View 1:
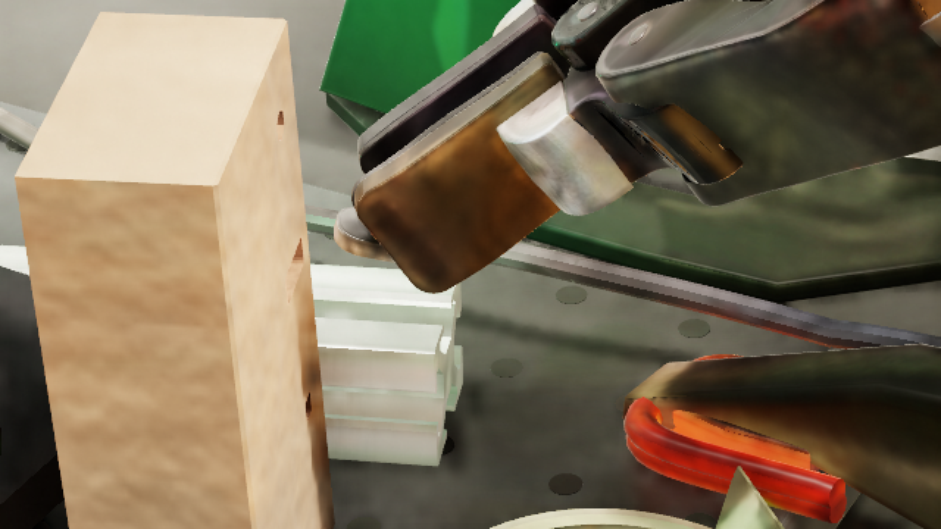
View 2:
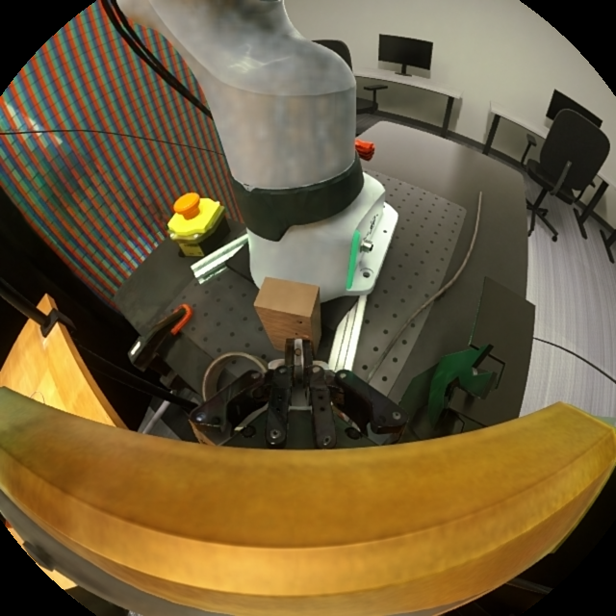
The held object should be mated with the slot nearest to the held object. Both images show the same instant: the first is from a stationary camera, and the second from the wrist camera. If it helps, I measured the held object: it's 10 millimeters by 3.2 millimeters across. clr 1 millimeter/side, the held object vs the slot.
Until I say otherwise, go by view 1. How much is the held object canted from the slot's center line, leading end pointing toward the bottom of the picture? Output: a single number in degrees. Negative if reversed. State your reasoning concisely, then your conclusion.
Leading end at [335, 226]
10 mm back along its center line: [397, 238]
If it were straight, that would be at [398, 229]
The difference has a component of 8.9 px toward the bottom of the picture
At about 6.44 px/mm, that's 8.9 / 6.44 = 1.4 mm
Its rear end leans asin(1.4 / 10) = 8° that way, so its leading end points toward the top of the picture
So: -8
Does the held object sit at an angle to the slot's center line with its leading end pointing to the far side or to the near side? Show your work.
If it were straight, the held object would be seen about 78° from end-on
It's seen about 97° from end-on
Its rear end leans 97 - 78 = 19° to the far side, so its leading end points to the near side
So: near side
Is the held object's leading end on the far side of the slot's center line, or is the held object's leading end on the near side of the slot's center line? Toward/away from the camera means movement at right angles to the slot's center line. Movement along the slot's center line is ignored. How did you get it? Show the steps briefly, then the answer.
View 1: leading end at [335, 226], slot at [294, 270]
View 2: leading end at [298, 338], slot at [302, 335]
Let g be the gap along the axis, d the offset away from view 1's camera, and s the offset downward in view 1
s ≈ -7.1 mm
In view 1 it looks 5.9 mm out along the axis: 0.98 g + 0.22 d = 5.9
In view 2 it looks -2.0 mm across the axis (right is positive): 0.92 d - 0.39 s = -2.0
Solving: g = 7.2 mm, d = -5.2 mm
So: near side
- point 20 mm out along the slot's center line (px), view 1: [420, 276]
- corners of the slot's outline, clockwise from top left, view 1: [301, 236], [303, 262], [288, 305], [285, 278]
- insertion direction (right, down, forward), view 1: [-0.99, -0.05, 0.16]
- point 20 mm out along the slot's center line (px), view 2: [296, 355]
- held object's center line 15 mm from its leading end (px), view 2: [298, 355]
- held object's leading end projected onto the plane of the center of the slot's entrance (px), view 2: [300, 331]
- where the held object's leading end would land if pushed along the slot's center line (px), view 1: [289, 224]
